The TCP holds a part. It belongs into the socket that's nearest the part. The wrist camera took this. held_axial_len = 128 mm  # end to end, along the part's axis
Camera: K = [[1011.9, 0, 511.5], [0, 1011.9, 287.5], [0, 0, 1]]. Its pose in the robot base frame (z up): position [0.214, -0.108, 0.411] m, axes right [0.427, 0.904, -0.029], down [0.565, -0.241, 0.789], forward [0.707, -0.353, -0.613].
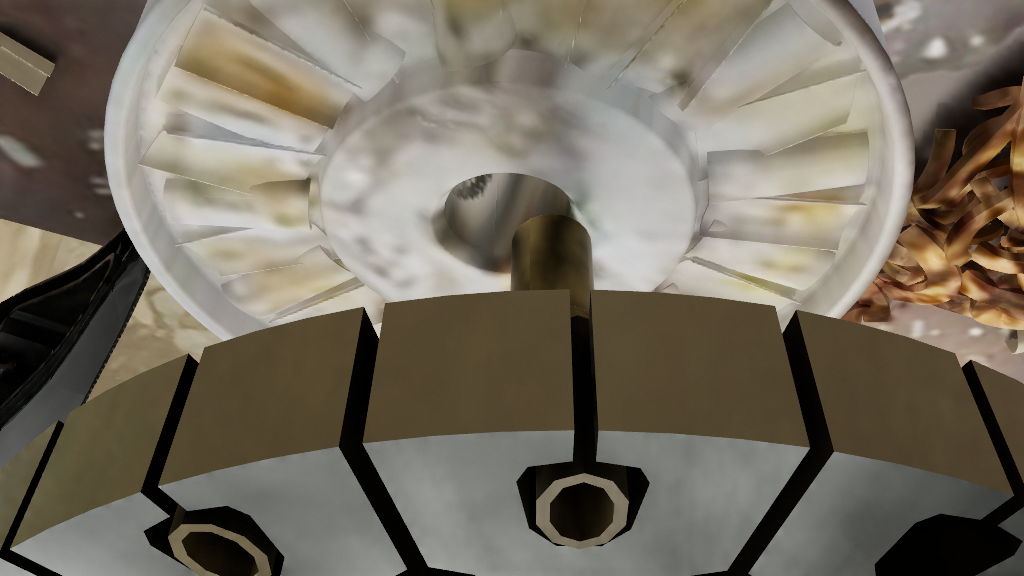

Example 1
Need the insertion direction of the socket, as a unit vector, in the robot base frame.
[0.00, 0.00, -1.00]
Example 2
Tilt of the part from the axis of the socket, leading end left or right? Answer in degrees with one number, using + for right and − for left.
-1
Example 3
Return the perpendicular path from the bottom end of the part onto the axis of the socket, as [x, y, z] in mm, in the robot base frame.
[-0.3, -8.2, 0.0]
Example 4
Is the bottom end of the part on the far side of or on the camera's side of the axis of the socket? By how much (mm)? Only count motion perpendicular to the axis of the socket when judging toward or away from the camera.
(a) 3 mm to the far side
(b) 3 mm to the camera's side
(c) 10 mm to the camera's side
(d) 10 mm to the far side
b
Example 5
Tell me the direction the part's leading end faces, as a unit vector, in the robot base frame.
[0.14, -0.08, -0.99]
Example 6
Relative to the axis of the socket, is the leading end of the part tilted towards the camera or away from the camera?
Away
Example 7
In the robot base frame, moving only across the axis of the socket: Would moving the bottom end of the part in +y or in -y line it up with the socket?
-y
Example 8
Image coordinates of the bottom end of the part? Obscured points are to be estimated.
(551, 244)
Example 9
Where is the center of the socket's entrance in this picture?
(507, 226)
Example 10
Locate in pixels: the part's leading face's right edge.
(591, 244)
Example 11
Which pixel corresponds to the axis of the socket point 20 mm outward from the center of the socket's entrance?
(503, 320)
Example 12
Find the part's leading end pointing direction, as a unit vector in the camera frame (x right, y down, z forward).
[0.02, -0.68, 0.73]
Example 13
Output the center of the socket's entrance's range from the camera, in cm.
17.4 cm
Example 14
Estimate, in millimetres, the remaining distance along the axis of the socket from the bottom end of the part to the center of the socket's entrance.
7 mm
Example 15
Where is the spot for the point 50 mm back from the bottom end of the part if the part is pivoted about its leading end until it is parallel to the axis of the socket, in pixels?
(549, 526)
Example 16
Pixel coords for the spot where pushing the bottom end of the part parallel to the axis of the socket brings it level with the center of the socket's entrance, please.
(551, 214)
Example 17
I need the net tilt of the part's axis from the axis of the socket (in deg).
9°
